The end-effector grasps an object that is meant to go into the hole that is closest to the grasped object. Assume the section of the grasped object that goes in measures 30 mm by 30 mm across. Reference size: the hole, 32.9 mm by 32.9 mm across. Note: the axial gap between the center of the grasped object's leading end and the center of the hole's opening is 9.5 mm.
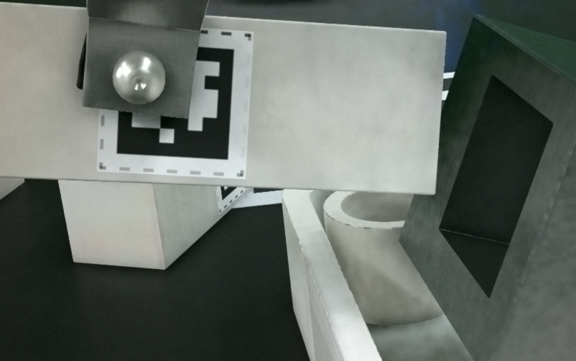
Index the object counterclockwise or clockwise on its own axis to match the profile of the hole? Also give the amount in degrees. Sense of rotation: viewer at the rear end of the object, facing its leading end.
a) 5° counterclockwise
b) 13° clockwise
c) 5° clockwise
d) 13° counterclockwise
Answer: b

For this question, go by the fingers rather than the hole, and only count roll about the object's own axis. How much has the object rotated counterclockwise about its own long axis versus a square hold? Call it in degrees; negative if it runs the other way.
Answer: 13

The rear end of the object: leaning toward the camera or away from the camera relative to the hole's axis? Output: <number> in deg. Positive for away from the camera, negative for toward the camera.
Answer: 6

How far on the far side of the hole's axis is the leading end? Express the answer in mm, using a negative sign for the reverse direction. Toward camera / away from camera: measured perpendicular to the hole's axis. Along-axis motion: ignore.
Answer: 19

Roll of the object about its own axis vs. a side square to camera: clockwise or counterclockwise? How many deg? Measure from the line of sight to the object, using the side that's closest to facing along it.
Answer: Clockwise, 2°

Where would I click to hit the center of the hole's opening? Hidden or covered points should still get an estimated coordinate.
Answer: (490,181)

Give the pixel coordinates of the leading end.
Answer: (422,110)

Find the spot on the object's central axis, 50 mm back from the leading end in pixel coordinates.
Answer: (164,96)

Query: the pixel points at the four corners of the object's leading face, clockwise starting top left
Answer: (410,34), (447,31), (435,195), (401,178)

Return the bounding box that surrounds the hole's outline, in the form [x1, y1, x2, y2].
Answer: [438, 73, 553, 299]

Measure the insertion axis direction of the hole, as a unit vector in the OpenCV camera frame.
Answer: [0.94, 0.20, 0.29]

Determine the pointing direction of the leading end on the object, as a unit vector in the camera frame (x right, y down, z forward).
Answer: [0.98, 0.03, 0.17]

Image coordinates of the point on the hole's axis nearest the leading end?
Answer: (443,170)

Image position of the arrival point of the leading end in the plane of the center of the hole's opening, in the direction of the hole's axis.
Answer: (466,121)
